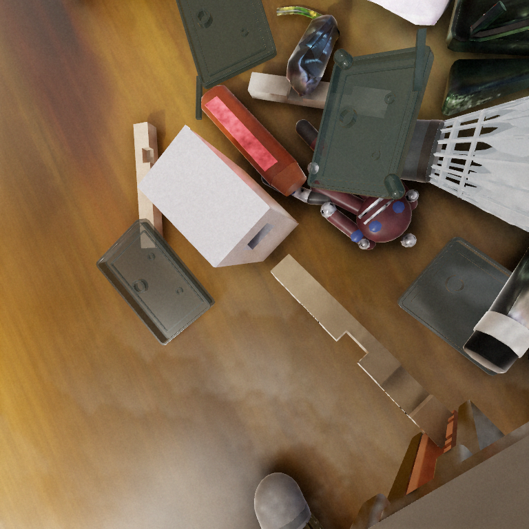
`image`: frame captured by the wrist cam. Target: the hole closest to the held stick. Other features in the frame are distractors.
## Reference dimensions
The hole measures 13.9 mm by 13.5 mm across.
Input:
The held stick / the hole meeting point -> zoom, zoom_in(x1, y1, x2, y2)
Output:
zoom_in(210, 170, 410, 370)
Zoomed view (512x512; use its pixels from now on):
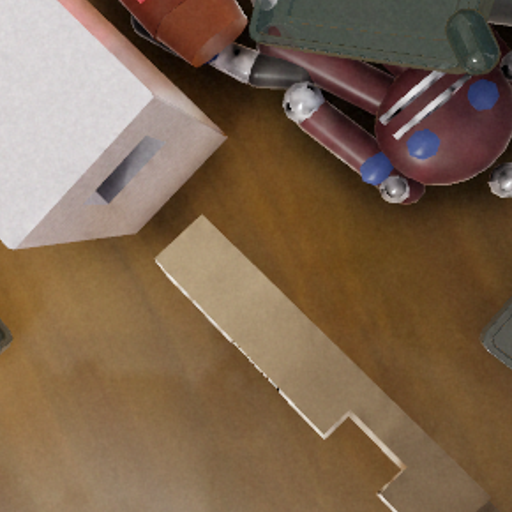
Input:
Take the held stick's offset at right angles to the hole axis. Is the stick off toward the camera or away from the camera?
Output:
toward the camera
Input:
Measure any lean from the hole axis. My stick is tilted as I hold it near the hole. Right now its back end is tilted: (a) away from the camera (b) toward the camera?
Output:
b
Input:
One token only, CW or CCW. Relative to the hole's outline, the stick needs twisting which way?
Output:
CCW
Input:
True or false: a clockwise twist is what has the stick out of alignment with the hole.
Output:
True
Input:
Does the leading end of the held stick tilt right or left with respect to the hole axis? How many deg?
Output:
right, 0.1°
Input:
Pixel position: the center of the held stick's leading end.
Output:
(183, 245)
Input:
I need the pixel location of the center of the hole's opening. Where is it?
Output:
(126, 171)
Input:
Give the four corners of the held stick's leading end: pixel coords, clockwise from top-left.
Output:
(154, 258), (201, 214), (210, 232), (166, 274)
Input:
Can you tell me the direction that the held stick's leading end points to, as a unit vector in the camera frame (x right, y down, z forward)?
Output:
[-0.65, -0.67, 0.36]
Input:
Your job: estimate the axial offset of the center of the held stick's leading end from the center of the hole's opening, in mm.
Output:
15 mm
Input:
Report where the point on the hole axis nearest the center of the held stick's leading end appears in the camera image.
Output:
(194, 240)
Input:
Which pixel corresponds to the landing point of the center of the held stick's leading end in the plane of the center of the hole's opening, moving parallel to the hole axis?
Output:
(111, 173)
